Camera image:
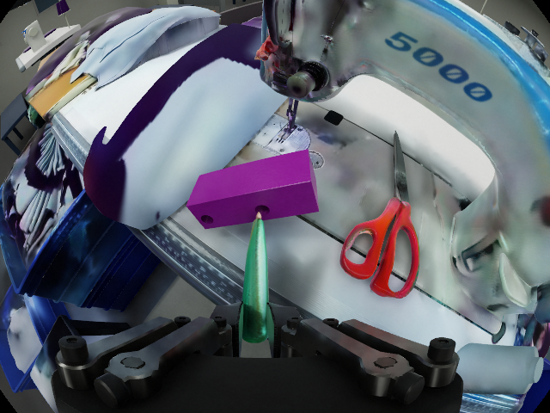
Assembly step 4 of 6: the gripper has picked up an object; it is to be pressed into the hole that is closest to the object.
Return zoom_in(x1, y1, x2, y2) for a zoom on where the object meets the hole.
zoom_in(200, 170, 300, 270)
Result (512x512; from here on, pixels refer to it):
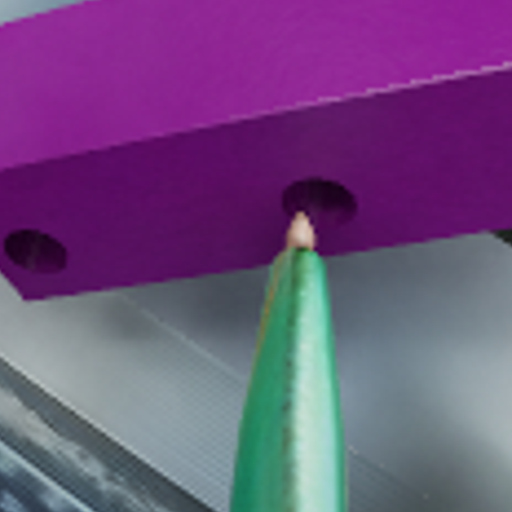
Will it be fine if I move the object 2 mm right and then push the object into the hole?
No. Tilt the object's tail end 5° left and 7° toward the camera, pivoting on its leading end. Then make that move, and guide it straight in.
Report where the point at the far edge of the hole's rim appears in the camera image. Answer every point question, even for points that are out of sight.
(315, 228)
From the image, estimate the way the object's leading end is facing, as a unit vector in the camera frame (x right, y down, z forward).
[0.00, -0.82, 0.57]
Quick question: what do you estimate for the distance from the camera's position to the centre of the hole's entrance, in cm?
17.6 cm
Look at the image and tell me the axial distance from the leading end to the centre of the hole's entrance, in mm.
2 mm
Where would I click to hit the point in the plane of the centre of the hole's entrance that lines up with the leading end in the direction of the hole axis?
(302, 203)
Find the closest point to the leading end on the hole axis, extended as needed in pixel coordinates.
(317, 214)
